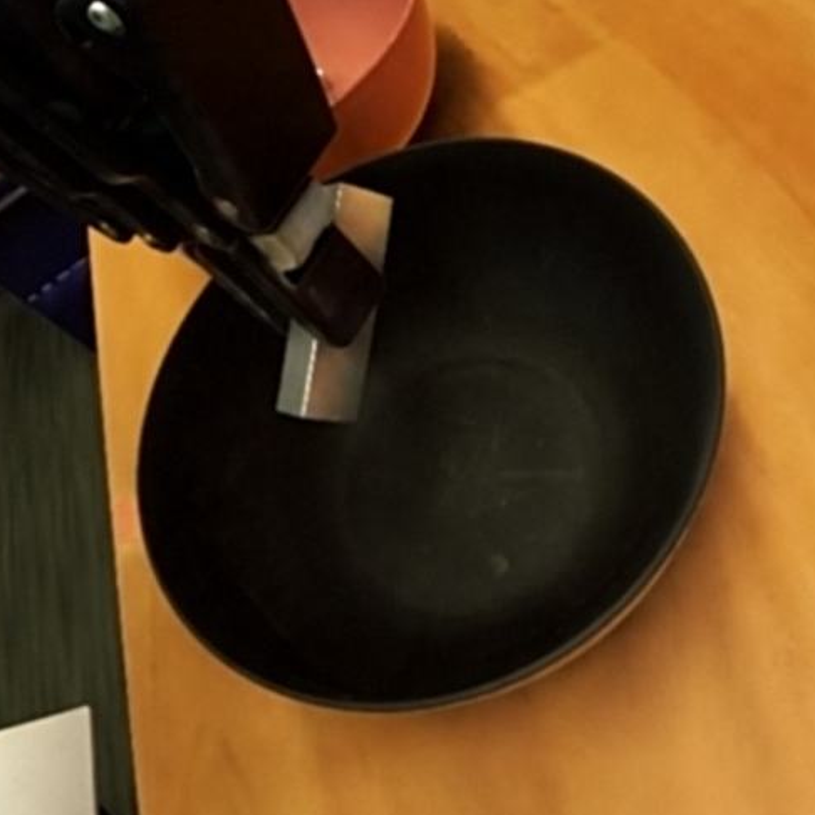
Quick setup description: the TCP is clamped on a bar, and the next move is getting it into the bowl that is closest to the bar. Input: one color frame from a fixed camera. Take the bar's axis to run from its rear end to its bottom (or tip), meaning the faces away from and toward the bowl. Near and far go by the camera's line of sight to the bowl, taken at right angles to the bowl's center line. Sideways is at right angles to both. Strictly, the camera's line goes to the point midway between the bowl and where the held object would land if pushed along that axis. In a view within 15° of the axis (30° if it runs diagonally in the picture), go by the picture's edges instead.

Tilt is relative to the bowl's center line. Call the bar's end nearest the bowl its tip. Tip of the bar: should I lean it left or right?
Left.

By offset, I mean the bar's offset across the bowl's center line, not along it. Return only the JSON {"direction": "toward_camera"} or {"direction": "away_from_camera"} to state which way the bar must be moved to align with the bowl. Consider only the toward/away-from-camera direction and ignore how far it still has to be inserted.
{"direction": "toward_camera"}

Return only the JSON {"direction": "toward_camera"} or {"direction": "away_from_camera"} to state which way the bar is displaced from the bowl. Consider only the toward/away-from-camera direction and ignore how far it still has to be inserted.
{"direction": "away_from_camera"}
